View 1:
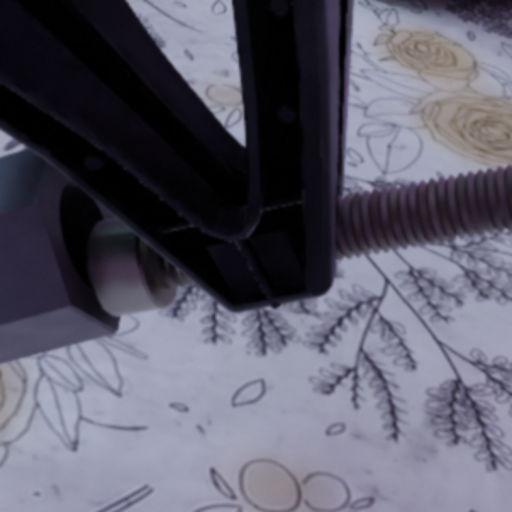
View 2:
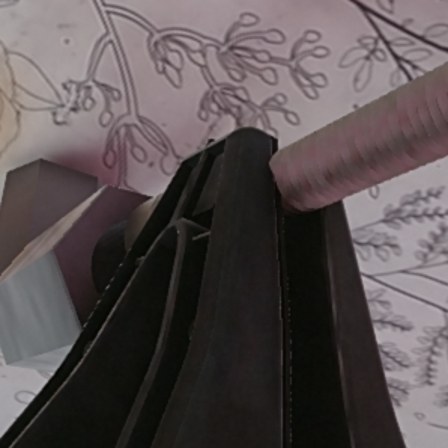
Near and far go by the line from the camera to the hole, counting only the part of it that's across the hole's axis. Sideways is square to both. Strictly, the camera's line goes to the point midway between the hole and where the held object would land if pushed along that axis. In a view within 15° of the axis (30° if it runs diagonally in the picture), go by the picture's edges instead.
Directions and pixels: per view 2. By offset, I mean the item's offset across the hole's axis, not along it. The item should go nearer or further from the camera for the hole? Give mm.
Nearer, 4.5 mm.
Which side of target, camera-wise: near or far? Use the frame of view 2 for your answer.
Far.
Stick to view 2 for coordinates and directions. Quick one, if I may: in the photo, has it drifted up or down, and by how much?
Up, 2.1 mm
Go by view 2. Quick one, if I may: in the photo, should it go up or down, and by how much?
Down, 2.1 mm
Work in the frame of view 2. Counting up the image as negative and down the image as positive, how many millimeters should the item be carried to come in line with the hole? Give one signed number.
+2.1 mm
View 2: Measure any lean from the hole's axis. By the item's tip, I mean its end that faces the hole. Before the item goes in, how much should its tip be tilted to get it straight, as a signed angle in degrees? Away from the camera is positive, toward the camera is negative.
+6°
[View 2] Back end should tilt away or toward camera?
toward
